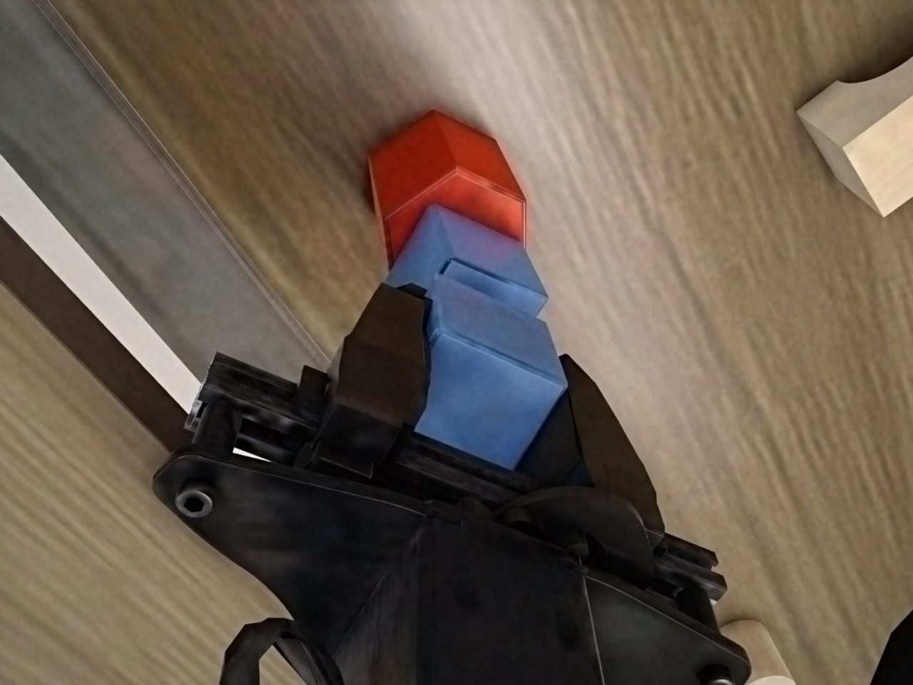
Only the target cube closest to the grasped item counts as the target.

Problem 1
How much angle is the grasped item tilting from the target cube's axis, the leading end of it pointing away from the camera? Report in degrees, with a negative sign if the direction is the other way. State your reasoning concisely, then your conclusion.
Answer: If it were straight, the grasped item would be seen about 35° from end-on
It's seen about 26° from end-on
Its tail end leans 35 - 26 = 9° towards the camera, so its leading end points away from the camera
=> +9

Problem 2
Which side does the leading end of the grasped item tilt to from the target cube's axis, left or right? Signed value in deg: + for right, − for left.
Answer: +4

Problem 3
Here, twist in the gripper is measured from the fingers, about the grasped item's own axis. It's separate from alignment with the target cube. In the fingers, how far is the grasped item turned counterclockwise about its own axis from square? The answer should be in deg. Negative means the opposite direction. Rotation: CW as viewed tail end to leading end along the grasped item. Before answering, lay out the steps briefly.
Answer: Across its leading end, its midline runs from (401, 325) to (516, 375)
Square in the fingers, that would run from (401, 325) to (517, 375)
So it's rolled about 0°
=> 0

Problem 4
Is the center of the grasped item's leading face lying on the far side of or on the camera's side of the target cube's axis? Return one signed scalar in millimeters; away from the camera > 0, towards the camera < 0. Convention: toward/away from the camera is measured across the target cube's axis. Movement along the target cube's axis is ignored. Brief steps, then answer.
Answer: Leading end at (460, 351), target cube at (469, 327)
Gap along the axis ≈ 12.7 mm
Pushed straight on, it lands at (451, 321)
Its miss has a component of 10.8 px towards the camera
Scale that way ≈ 3.49 px/mm
Offset = 10.8 / 3.49 = 3.1 mm
=> -3.1

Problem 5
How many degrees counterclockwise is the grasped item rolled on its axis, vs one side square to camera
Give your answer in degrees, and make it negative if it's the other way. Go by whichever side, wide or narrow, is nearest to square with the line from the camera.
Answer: -35

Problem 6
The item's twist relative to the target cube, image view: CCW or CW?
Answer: CCW

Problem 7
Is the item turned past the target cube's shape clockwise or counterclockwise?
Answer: counterclockwise
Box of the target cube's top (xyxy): [388, 254, 551, 392]
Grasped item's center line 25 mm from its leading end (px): (468, 405)
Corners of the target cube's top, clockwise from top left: (449, 254), (551, 298), (487, 392), (388, 355)
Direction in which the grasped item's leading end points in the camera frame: [-0.06, -0.43, 0.90]
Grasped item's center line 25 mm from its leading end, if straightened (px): (480, 418)
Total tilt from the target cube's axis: 10°
